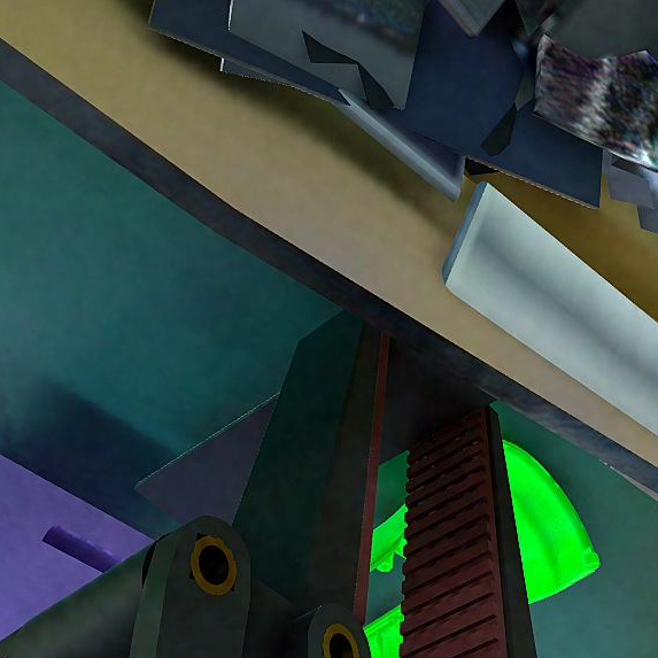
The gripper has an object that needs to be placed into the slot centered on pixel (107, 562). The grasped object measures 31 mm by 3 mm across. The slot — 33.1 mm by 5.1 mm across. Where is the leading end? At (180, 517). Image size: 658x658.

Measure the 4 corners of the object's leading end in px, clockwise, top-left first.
(138, 480), (223, 544), (220, 553), (133, 489)
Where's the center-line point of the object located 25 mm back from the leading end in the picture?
(246, 478)
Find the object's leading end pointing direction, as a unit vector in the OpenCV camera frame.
[-0.78, 0.54, 0.33]
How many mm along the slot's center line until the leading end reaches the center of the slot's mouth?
4.5 mm
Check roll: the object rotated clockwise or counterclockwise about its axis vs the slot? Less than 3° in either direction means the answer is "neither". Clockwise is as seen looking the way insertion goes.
neither
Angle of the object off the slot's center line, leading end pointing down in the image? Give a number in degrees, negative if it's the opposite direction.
0
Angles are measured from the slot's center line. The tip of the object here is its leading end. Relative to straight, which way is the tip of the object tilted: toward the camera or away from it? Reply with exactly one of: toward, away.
toward
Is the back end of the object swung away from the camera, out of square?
Yes
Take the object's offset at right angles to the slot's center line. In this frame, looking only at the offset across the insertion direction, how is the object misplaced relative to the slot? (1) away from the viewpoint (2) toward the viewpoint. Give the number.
1
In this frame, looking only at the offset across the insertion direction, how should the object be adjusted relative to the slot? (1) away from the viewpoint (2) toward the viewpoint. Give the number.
2
